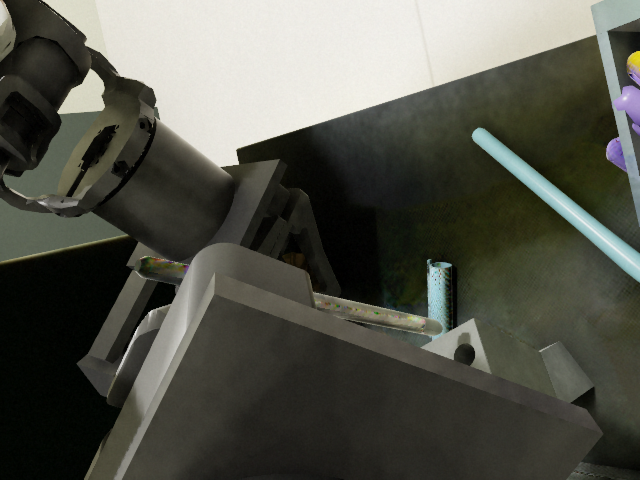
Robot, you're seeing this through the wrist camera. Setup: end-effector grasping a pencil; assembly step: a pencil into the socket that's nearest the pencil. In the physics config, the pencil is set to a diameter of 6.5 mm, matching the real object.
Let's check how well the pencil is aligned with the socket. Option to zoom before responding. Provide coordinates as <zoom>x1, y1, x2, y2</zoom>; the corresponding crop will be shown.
<zoom>380, 270, 490, 380</zoom>
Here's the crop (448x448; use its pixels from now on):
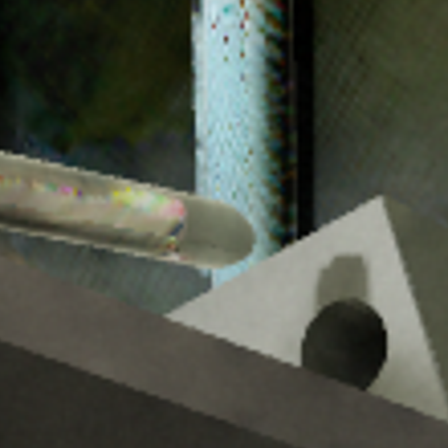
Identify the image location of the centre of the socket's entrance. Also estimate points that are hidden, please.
(343, 349)
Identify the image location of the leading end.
(235, 239)
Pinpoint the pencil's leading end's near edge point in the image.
(257, 249)
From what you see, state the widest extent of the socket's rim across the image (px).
104
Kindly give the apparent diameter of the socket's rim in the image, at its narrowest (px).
85
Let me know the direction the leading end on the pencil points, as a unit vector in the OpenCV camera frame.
[0.70, 0.21, 0.68]
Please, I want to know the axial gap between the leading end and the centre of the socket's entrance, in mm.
18.9
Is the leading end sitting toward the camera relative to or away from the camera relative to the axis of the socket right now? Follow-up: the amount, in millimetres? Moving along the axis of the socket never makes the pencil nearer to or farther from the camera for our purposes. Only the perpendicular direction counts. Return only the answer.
2.5 mm away
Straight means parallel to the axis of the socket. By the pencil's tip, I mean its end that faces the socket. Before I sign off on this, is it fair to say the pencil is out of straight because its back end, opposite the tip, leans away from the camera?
No
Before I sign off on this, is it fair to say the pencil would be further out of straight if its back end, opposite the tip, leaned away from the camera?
No
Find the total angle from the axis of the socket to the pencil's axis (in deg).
9
